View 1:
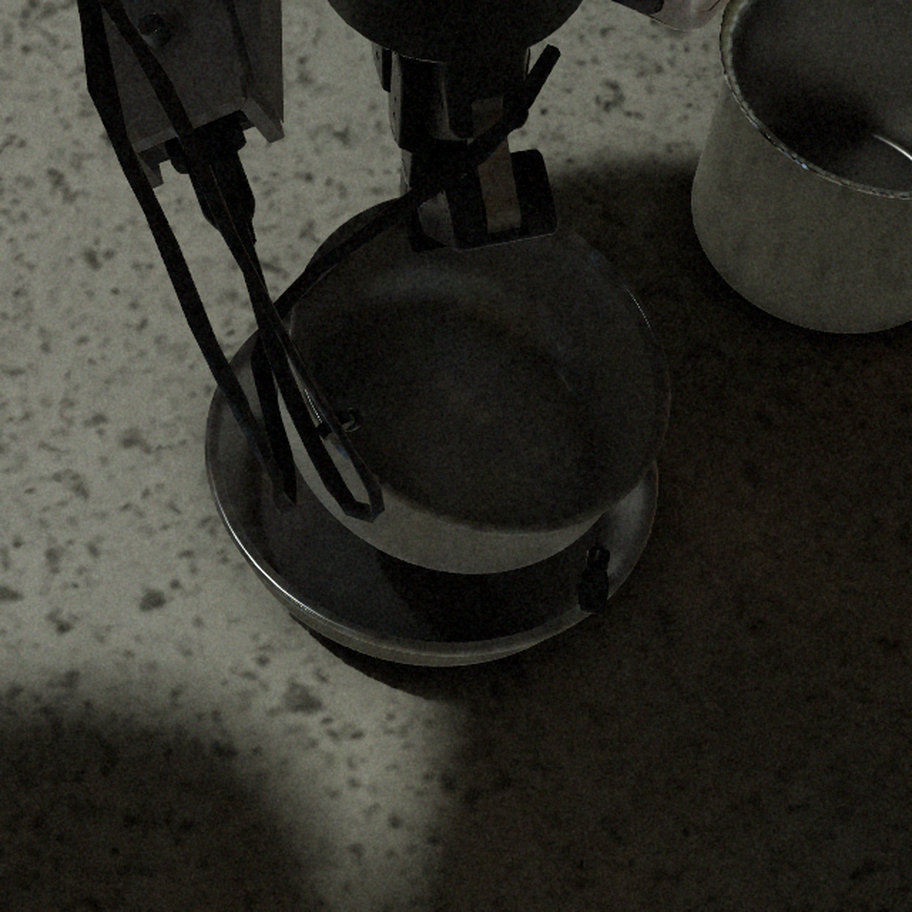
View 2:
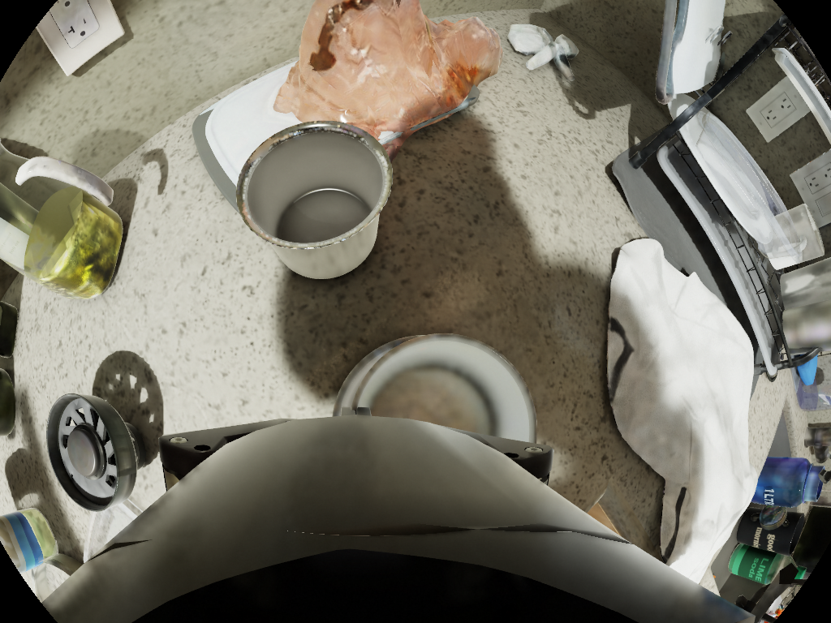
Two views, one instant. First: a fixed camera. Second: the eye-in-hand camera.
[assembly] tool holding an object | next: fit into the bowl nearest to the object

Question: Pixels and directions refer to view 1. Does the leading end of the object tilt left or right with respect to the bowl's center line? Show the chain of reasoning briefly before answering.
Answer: Leading end at (439,432)
30 mm back along its center line: (470,379)
If it were straight, that would be at (455,372)
The difference has a component of 17.0 px right
At about 3.54 px/mm, that's 17.0 / 3.54 = 4.8 mm
Its back end leans asin(4.8 / 30) = 9° that way, so its leading end points left
Answer: left
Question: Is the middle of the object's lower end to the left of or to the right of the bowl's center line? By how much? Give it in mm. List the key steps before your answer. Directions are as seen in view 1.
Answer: Leading end at (439,432), bowl at (433,456)
Gap along the axis ≈ 11.8 mm
Pushed straight in, it lands at (433,455)
Its miss has a component of 0.6 px left
Scale that way ≈ 3.43 px/mm
Offset = 0.6 / 3.43 = 0.2 mm
Answer: left, 0.2 mm
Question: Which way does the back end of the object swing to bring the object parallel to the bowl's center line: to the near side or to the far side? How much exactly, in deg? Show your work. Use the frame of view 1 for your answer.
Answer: If it were straight, the object would be seen about 36° from end-on
It's seen about 35° from end-on
Its back end leans 36 - 35 = 1° to the near side, so its leading end points to the far side
Answer: far side, 1°
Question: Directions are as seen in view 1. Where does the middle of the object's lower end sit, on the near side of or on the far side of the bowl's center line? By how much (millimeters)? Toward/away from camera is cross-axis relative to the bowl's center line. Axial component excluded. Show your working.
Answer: View 1: leading end at (439,432), bowl at (433,456)
View 2: leading end at (430,431), bowl at (427,428)
Let g be the gap along the axis, d the offset away from view 1's camera, and s the offset to the right in view 1
s ≈ -0.2 mm
In view 1 it looks 7.1 mm out along the axis: 0.58 g + 0.82 d = 7.1
In view 2 it looks 2.3 mm out along the axis: 0.22 g - 0.96 d - 0.17 s = 2.3
Solving: g = 11.8 mm, d = 0.3 mm
Answer: far side, 0.3 mm
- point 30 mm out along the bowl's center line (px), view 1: (449,397)
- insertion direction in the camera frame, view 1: [-0.15, 0.56, 0.81]
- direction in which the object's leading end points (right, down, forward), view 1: [-0.30, 0.49, 0.82]
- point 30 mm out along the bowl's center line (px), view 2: (436,435)
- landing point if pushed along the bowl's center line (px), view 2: (427,428)
